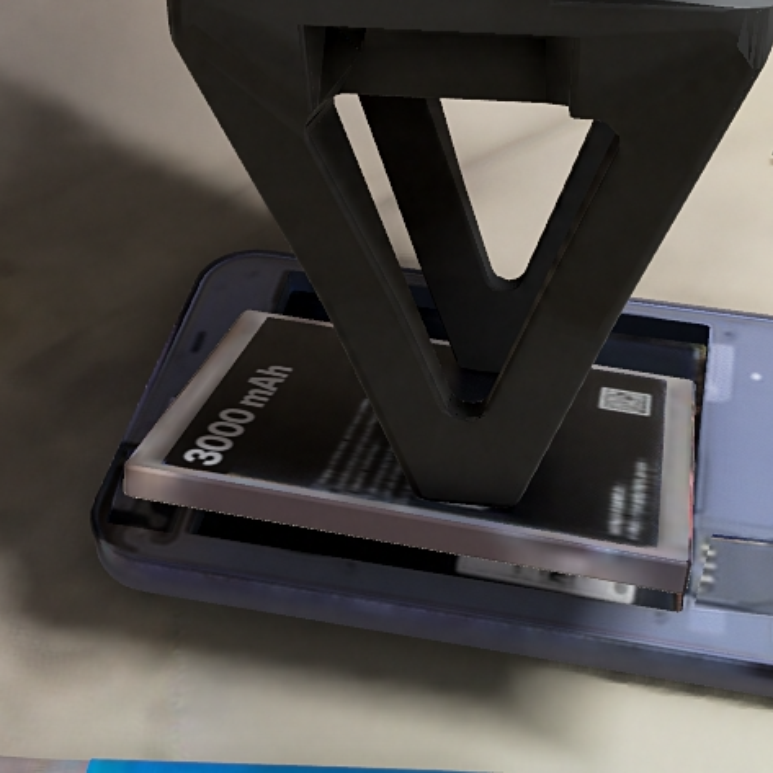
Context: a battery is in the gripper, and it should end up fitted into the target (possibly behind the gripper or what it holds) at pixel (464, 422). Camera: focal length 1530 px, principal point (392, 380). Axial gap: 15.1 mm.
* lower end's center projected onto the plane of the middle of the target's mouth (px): (432, 509)
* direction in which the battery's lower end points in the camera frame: [-0.09, 0.91, 0.41]
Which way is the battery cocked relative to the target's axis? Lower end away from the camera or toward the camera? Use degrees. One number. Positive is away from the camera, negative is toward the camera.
-21
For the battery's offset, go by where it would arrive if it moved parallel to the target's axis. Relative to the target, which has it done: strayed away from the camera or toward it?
toward
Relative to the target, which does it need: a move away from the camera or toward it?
away
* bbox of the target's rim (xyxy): [184, 268, 712, 614]
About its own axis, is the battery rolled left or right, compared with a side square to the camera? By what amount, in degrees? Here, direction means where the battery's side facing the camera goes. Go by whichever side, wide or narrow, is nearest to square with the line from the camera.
left, 6°
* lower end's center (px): (433, 447)
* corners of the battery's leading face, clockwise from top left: (242, 334), (690, 406), (686, 596), (121, 496)
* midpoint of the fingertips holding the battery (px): (485, 429)
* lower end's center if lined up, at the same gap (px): (466, 359)
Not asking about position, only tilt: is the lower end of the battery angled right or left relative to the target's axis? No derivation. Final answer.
left
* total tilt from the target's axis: 21°
